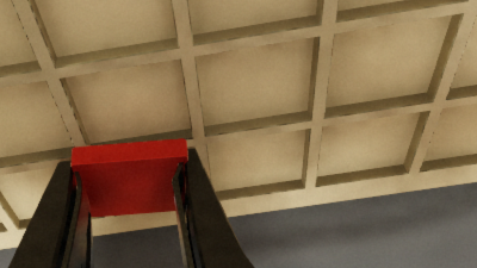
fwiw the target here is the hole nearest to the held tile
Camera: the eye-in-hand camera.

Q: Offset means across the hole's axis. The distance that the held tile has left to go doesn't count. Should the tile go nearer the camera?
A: Yes
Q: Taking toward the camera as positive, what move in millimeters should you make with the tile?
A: 10.2 mm
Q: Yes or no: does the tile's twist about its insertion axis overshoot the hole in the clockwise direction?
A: Yes
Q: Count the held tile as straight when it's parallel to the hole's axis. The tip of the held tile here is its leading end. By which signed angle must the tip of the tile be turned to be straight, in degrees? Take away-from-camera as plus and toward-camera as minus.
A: +6.0°
